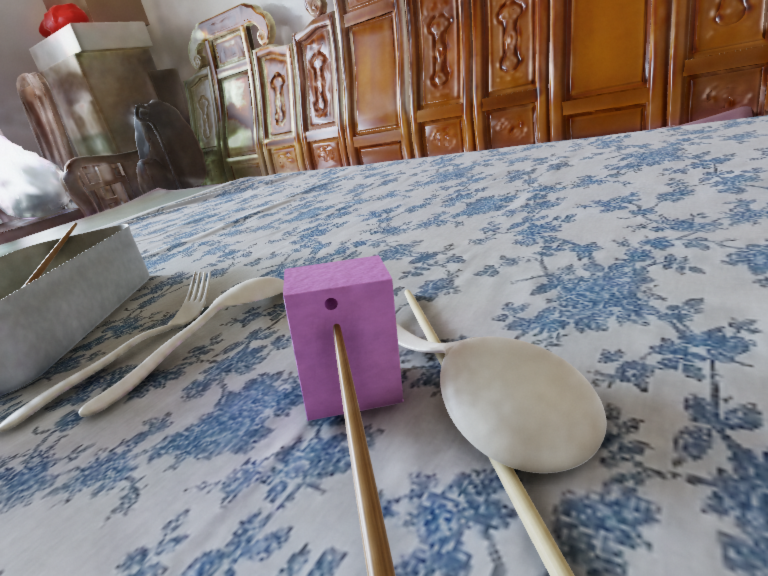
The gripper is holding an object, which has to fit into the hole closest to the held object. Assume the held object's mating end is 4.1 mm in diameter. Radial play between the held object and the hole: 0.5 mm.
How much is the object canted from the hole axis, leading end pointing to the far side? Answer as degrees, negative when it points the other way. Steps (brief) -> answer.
If it were straight, the object would be seen about 26° from end-on
It's seen about 35° from end-on
Its back end leans 35 - 26 = 9° to the far side, so its leading end points to the near side
Answer: -9
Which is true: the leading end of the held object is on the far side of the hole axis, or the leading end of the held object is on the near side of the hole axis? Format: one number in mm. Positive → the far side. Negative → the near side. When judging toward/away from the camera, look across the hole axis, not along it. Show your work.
Leading end at [336, 325], hole at [331, 303]
Gap along the axis ≈ 2.9 mm
Pushed straight in, it lands at [335, 322]
Its miss has a component of 19.4 px to the far side
Scale that way ≈ 2.31 px/mm
Offset = 19.4 / 2.31 = 8.4 mm
Answer: 8.4
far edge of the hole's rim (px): [332, 309]
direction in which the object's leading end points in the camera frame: [-0.19, -0.50, 0.85]
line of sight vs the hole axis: 24°
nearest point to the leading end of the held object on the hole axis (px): [331, 306]
